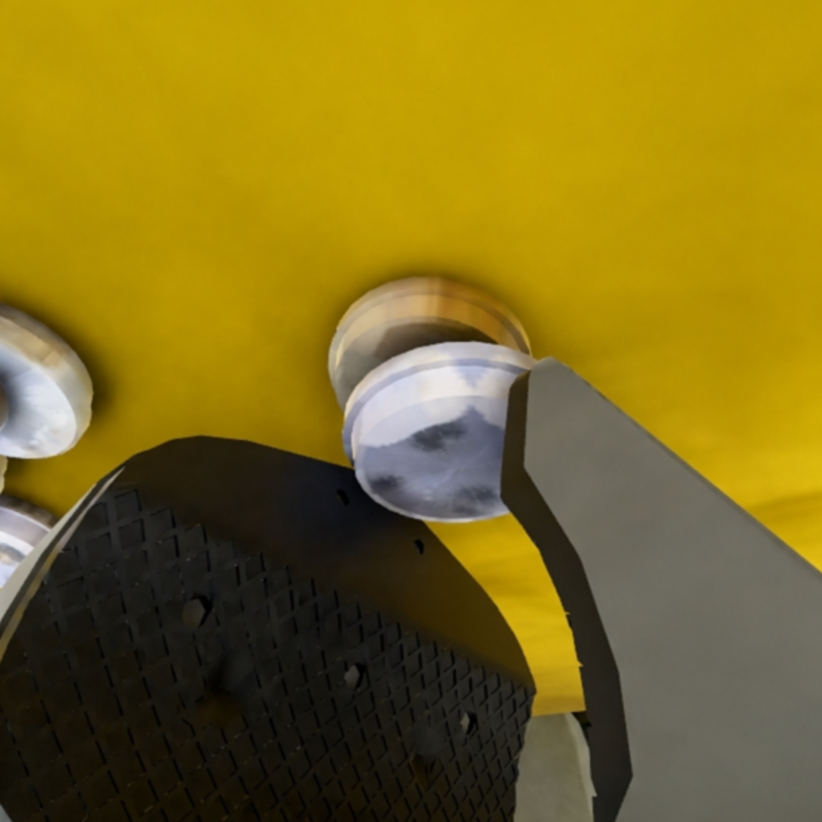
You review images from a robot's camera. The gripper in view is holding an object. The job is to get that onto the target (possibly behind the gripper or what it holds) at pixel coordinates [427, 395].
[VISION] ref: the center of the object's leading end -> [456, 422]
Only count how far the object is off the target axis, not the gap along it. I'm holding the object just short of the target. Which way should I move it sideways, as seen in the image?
Left.
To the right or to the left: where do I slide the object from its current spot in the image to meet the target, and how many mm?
To the left, 4 mm
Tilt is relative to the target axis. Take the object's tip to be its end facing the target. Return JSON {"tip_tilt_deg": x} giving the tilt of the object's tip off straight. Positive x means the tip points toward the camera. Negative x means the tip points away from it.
{"tip_tilt_deg": 5}
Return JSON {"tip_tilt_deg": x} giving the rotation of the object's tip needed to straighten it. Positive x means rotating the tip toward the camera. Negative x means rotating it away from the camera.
{"tip_tilt_deg": -5}
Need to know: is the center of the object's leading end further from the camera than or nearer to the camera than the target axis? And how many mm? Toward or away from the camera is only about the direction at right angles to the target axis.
0 mm
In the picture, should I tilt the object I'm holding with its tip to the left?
No
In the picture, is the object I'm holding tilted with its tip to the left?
Yes
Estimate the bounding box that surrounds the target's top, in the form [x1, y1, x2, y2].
[334, 315, 523, 459]
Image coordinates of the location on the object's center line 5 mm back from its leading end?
[459, 456]
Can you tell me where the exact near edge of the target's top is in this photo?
[432, 315]
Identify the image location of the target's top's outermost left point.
[332, 386]
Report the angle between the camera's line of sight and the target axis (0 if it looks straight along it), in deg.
42°
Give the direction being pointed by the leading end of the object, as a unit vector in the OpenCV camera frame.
[-0.02, -0.75, 0.67]
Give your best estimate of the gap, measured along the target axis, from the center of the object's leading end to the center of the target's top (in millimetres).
5 mm
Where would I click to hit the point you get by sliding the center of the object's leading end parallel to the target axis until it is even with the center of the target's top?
[458, 395]
